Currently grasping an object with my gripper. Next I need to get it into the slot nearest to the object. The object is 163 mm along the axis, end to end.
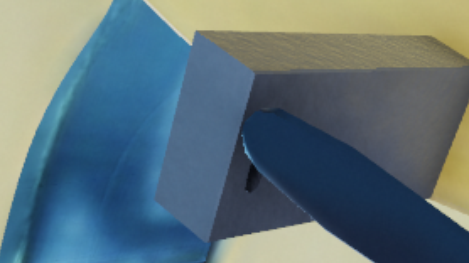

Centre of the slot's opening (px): (259,159)
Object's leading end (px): (249,125)
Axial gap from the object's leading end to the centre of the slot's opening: 2 mm
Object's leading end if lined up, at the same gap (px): (268,166)
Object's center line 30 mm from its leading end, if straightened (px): (386,227)
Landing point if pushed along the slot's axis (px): (240,118)
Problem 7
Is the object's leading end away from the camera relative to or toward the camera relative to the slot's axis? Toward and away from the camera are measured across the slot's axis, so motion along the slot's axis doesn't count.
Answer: Toward
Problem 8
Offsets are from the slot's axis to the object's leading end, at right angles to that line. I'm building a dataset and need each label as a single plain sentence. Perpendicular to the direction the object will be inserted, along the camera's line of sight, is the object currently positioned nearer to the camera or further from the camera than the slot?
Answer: It is positioned nearer to the camera.
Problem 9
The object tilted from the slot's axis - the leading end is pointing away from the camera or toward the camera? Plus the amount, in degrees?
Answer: 0°
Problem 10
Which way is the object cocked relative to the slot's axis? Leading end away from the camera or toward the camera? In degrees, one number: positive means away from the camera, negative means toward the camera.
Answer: 0
